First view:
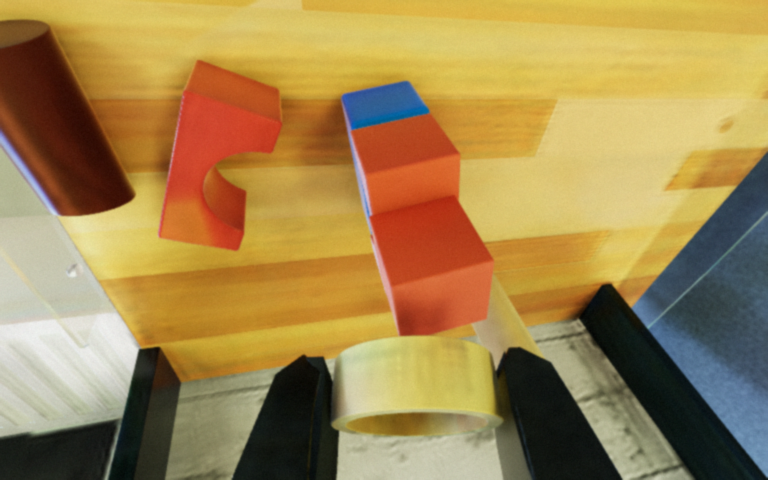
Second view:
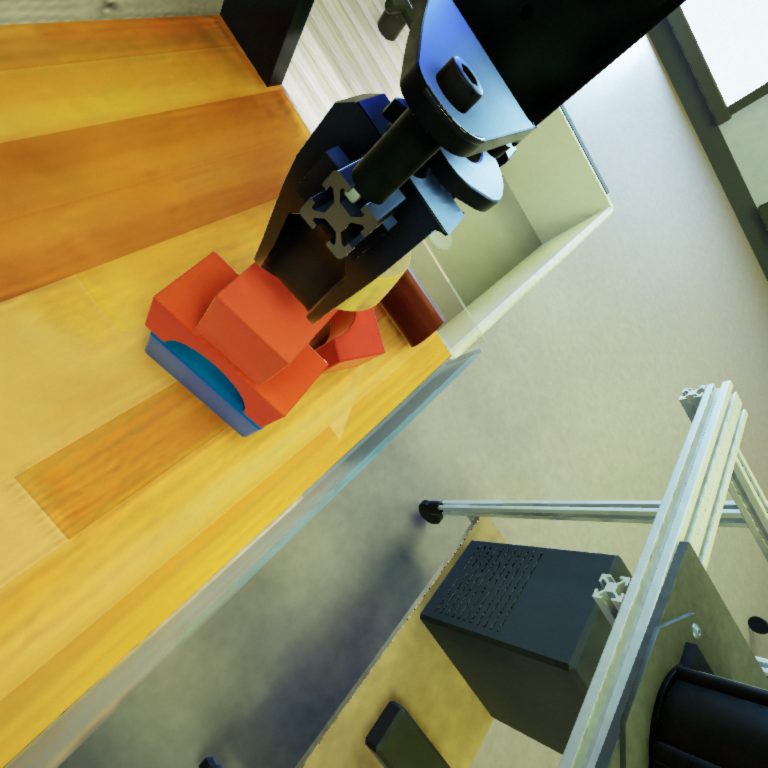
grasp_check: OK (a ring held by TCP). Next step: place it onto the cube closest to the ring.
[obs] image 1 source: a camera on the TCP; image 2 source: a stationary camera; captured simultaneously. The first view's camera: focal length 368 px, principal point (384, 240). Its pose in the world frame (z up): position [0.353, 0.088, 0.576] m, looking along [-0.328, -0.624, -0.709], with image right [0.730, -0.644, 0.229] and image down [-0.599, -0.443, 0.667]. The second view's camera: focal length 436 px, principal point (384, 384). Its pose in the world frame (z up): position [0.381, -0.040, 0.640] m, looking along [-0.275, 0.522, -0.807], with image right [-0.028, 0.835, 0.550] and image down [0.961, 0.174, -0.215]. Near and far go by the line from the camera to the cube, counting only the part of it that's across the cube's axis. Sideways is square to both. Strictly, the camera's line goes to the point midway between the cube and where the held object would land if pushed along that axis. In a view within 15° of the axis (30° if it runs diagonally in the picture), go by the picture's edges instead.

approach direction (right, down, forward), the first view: [-0.23, -0.67, 0.71]
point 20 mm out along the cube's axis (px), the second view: (309, 275)
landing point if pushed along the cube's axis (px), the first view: (398, 318)
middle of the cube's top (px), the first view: (444, 306)
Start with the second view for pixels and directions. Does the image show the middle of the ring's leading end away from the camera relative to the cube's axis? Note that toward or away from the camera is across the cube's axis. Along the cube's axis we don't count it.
yes
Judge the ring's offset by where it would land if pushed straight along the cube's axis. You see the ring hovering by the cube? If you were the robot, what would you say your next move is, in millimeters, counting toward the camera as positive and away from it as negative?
+14.0 mm
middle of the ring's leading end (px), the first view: (413, 363)
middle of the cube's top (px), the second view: (283, 301)
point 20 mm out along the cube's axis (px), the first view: (471, 368)
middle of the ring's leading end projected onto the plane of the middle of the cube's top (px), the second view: (309, 277)
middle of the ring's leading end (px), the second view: (328, 257)
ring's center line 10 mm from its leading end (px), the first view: (415, 404)
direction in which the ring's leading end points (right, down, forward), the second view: [-0.53, 0.49, 0.69]
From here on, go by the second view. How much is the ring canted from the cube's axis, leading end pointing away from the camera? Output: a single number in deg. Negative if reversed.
-14
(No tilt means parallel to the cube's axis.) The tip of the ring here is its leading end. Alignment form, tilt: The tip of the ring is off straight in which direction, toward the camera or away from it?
The tip is off straight by 14° toward the camera.
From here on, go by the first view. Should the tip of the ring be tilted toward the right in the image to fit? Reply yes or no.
no
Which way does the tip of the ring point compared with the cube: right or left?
Right
